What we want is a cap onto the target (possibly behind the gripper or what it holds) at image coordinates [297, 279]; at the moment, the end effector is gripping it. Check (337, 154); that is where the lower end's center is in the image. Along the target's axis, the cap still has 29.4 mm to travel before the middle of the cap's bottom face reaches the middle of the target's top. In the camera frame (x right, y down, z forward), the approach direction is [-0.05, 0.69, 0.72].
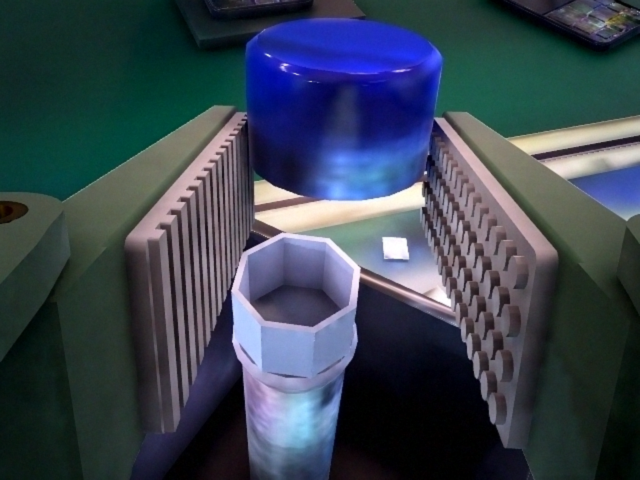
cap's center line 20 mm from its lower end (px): (344, 51)
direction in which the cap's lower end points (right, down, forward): [-0.05, 0.82, 0.57]
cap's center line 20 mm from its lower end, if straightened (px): (345, 62)
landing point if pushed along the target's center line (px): (327, 256)
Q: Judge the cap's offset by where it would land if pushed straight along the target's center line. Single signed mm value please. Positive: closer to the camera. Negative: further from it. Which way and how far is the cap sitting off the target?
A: -7
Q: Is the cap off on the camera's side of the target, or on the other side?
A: the other side
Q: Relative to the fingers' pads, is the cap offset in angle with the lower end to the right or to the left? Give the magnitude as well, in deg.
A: left, 2°
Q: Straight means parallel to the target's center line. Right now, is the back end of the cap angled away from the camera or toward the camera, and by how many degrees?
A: Away from the camera, 12 degrees
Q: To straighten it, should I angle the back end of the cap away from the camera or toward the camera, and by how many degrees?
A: Toward the camera, 12 degrees
